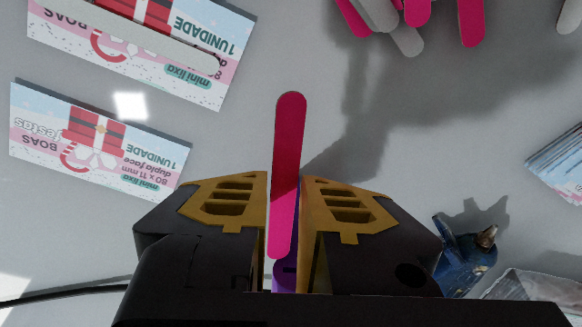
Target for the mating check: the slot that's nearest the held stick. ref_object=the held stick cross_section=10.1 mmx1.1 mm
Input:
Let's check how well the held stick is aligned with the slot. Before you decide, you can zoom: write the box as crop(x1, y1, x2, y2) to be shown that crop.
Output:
crop(220, 180, 350, 310)
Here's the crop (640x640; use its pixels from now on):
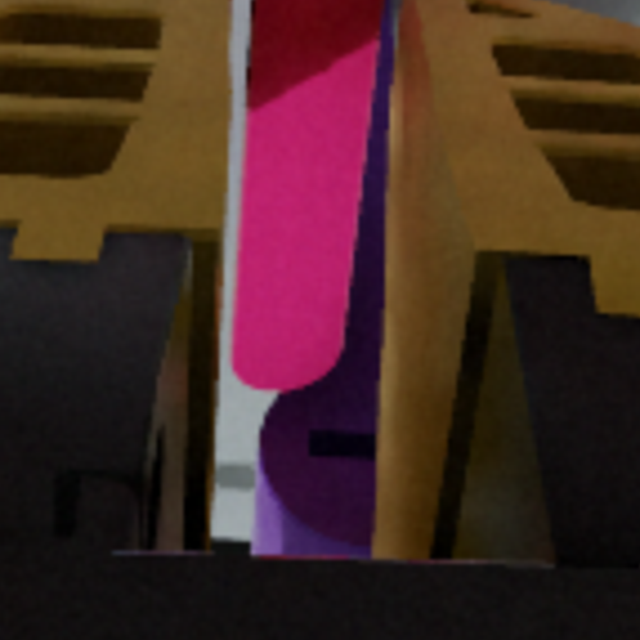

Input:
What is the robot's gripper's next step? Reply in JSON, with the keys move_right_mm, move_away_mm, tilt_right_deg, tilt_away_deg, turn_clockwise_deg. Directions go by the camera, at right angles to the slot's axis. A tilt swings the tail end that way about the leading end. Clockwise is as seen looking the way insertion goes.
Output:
{"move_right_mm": 8.9, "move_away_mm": -3.3, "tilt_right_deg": -1, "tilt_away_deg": -2, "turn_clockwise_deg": 12}

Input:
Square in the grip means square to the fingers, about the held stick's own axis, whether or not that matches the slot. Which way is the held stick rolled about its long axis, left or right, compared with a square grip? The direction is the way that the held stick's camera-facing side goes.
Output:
Right
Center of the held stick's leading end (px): [282, 386]
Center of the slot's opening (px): [374, 446]
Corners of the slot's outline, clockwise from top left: [309, 430], [439, 436], [440, 462], [308, 456]
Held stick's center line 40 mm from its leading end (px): [313, 51]
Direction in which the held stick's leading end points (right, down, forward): [-0.08, 0.80, 0.59]
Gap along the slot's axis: 2.7 mm
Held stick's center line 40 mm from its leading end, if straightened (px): [307, 61]
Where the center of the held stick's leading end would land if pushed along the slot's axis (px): [280, 405]
